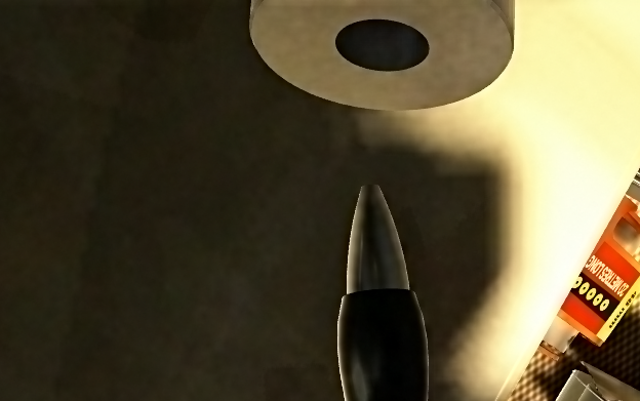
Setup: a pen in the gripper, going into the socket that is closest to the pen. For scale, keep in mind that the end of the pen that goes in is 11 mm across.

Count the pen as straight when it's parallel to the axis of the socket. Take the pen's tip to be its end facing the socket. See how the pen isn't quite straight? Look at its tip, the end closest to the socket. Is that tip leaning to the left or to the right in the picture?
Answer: Left
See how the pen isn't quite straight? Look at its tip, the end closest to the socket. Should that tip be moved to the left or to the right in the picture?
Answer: Right
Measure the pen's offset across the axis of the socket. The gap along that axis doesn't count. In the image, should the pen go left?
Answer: No
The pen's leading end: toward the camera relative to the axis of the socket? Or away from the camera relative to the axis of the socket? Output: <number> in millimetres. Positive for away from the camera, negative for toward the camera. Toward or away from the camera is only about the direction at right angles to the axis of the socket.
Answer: +6
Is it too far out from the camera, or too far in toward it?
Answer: Too far out from the camera, 6 mm.
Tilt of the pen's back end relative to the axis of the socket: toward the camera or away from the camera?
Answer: Away
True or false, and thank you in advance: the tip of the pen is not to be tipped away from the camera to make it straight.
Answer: False
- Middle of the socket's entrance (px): (382, 46)
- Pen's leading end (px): (370, 184)
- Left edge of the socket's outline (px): (335, 42)
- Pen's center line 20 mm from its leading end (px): (379, 318)
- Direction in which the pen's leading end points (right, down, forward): [-0.08, -0.99, 0.07]
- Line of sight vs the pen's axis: 74°
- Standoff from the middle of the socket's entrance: 19 mm
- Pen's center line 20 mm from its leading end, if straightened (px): (363, 313)
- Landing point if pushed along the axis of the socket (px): (376, 68)
